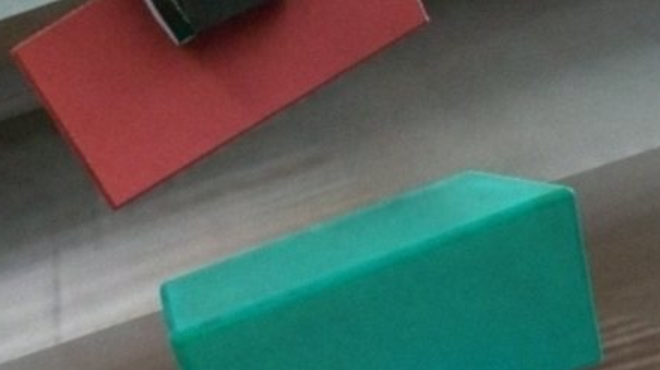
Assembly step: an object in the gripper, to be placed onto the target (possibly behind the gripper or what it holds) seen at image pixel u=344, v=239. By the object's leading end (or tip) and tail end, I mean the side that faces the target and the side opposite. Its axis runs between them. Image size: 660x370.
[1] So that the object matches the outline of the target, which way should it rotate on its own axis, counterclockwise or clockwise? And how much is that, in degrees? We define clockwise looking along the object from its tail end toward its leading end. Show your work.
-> Across its leading end, its midline runs from (118, 201) to (399, 32)
Matched to the target, that would run from (118, 202) to (396, 33)
So it's rolled about 3° clockwise
=> Counterclockwise, 3°

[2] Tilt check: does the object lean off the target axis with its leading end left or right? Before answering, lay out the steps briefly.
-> Leading end at (258, 117)
10 mm back along its center line: (231, 68)
If it were straight, that would be at (241, 63)
The difference has a component of 11.4 px left
At about 5.54 px/mm, that's 11.4 / 5.54 = 2.1 mm
Its tail end leans asin(2.1 / 10) = 12° that way, so its leading end points right
=> Right

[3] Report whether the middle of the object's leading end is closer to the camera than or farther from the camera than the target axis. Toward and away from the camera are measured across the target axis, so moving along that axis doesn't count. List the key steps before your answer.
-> Leading end at (258, 117), target at (344, 239)
Gap along the axis ≈ 20.2 mm
Pushed straight on, it lands at (290, 218)
Its miss has a component of 35.0 px farther from the camera
Scale that way ≈ 1.42 px/mm
Offset = 35.0 / 1.42 = 24.6 mm
=> Farther

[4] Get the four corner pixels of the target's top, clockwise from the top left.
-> (155, 283), (470, 167), (580, 183), (165, 340)

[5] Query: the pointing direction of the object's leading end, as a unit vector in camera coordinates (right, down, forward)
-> [0.50, 0.82, 0.27]

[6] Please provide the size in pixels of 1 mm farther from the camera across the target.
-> 1.8
